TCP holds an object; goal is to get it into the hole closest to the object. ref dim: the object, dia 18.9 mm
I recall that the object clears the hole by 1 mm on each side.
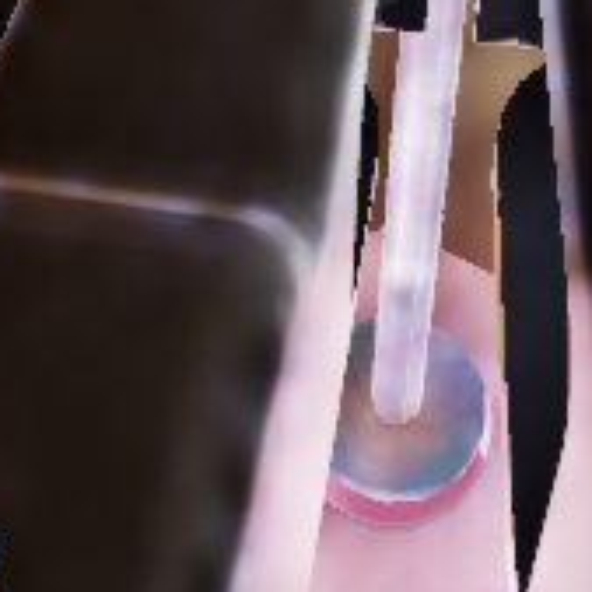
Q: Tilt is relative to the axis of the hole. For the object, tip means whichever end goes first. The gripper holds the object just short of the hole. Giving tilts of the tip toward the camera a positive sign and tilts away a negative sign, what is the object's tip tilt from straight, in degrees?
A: +4°

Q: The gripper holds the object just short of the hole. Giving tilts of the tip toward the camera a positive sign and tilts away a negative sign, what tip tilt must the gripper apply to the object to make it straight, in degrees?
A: -4°

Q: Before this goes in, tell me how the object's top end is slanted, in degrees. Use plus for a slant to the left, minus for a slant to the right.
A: -4°

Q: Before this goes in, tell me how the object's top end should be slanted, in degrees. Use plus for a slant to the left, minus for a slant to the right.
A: +4°

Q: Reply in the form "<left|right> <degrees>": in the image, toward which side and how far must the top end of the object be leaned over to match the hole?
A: left 4
